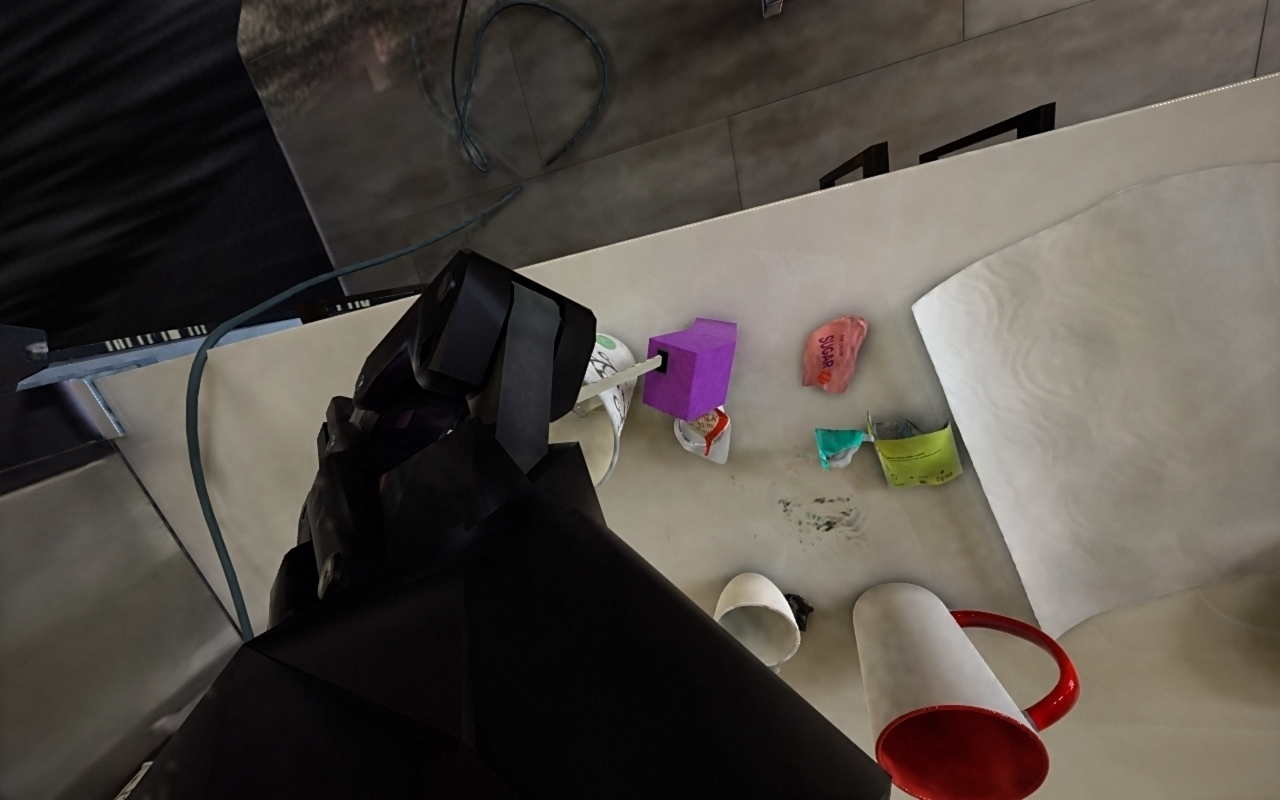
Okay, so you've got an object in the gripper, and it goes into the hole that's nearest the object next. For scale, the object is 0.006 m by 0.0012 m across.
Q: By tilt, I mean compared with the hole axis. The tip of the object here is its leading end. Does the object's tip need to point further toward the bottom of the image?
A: Yes
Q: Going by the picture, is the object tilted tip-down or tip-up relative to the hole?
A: tip-up
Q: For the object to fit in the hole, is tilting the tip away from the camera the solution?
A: No
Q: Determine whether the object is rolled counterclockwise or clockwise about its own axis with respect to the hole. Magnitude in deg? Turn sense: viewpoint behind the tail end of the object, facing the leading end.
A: Hard to tell from this view: probably between 6° clockwise and 22° counterclockwise. I'd look again from closer, or from another side.
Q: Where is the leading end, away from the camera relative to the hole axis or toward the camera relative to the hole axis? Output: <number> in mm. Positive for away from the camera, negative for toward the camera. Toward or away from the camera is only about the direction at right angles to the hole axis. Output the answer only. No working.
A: -4
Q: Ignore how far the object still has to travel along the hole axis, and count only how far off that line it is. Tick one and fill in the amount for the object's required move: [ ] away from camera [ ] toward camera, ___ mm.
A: Away from camera, 4 mm
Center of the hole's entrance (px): [662, 361]
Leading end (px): [660, 360]
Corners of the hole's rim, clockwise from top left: [658, 349], [668, 352], [665, 373], [655, 370]
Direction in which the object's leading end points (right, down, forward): [0.60, -0.31, 0.73]
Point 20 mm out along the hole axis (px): [637, 368]
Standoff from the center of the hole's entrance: 6 mm
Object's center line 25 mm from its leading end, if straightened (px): [628, 369]
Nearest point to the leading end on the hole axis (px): [655, 363]
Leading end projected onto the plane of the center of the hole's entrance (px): [667, 358]
